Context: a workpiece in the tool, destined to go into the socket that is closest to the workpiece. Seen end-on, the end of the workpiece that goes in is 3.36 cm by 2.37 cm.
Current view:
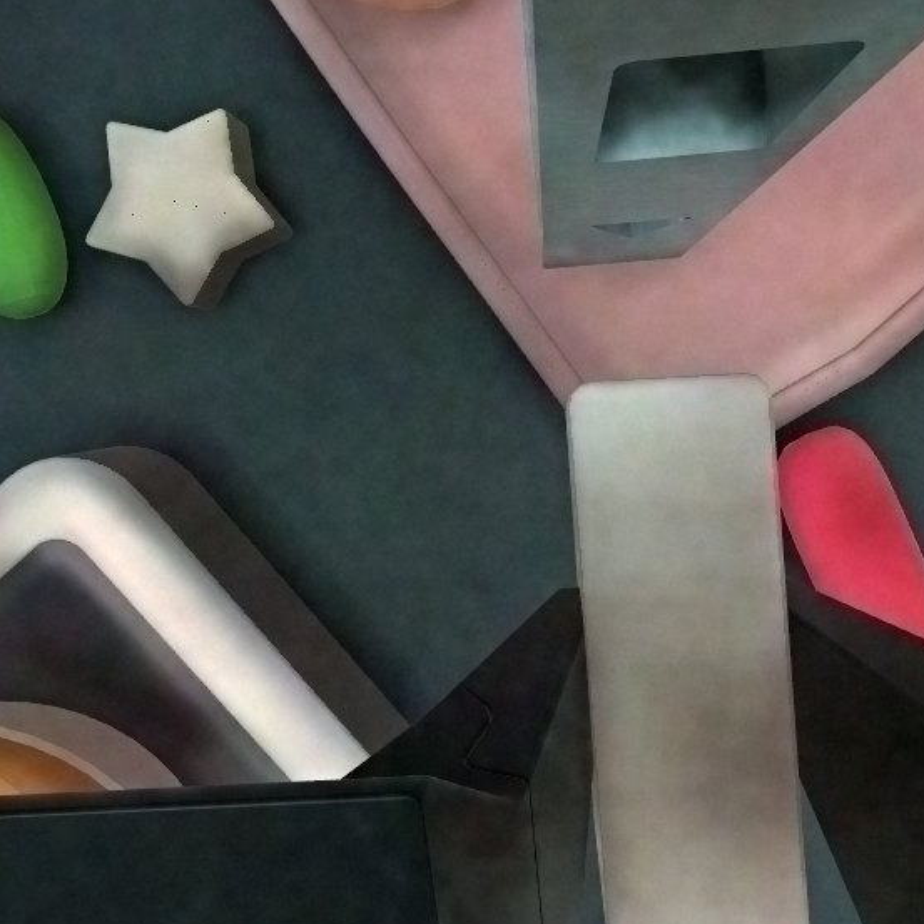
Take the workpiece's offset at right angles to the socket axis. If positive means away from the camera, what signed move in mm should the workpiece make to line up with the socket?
-7.3 mm
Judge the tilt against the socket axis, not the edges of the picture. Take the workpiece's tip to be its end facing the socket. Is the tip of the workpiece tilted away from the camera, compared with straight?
Yes
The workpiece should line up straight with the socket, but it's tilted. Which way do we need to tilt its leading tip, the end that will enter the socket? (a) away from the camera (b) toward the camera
b
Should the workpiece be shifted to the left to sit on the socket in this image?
No
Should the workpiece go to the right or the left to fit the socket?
It should go to the right.
